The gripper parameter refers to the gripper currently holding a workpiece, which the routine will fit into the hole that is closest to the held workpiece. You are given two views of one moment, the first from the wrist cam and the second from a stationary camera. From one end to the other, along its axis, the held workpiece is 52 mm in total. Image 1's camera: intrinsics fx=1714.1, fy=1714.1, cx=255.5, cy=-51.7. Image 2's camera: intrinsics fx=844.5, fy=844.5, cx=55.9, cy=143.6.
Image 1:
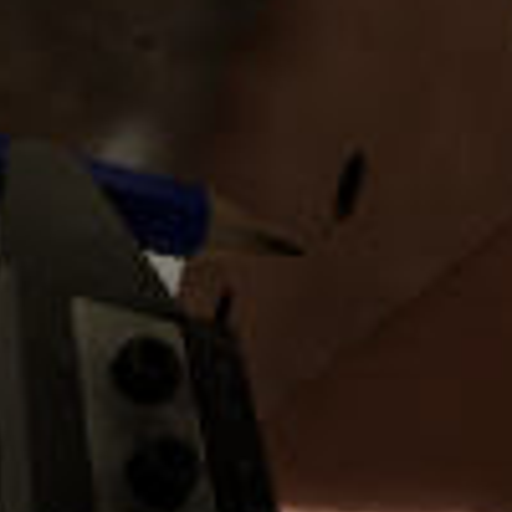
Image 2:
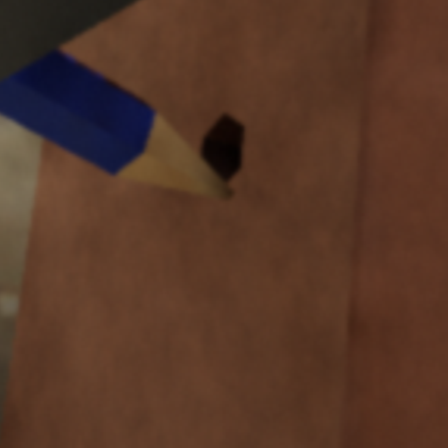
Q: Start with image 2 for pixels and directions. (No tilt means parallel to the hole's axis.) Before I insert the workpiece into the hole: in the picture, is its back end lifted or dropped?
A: Lifted

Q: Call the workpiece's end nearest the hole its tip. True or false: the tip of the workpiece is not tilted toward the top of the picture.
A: True

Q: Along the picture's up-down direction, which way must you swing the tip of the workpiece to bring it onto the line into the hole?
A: Upward

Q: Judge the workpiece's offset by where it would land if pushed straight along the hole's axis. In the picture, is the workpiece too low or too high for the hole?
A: It's too low in the picture.

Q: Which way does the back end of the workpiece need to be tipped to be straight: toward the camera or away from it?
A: The back end needs to be tipped away from the camera.

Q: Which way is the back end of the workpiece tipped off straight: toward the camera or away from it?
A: The back end is tipped toward the camera.

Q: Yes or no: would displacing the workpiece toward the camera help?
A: No

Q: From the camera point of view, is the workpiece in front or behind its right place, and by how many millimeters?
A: In front, 7.3 mm

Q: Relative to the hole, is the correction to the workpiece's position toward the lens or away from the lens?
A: Away from the lens
